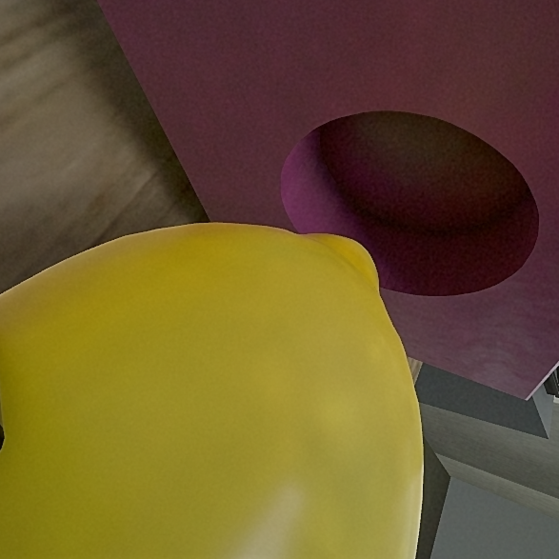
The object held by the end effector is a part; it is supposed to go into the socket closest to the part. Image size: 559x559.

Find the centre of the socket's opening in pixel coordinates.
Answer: [386, 221]
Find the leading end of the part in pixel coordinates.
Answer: [357, 247]
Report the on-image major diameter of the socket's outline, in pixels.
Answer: 263
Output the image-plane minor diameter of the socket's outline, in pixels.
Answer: 178
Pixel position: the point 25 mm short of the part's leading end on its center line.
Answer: [256, 362]
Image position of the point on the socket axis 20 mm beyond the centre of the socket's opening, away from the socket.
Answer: [345, 308]
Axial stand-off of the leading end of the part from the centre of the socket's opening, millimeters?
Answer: 10.6 mm
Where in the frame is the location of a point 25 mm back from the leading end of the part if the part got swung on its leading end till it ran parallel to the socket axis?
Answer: [289, 384]
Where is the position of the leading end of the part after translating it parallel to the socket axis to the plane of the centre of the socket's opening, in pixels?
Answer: [379, 205]
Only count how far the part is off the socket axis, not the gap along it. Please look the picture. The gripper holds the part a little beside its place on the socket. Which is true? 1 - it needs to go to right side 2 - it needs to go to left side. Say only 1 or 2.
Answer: 1
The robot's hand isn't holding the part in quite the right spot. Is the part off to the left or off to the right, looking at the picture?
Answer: It's off to the left.
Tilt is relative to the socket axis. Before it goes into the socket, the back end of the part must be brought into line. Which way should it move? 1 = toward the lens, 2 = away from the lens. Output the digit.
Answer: 1
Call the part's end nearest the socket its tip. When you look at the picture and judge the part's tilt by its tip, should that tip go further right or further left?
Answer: The tip should go further left.
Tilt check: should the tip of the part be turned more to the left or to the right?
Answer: left
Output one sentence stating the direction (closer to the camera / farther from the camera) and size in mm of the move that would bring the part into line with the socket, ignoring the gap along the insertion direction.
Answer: Move it 3.4 mm farther from the camera.
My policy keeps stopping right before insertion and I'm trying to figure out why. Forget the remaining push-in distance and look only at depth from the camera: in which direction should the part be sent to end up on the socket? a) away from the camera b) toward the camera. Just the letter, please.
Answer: a
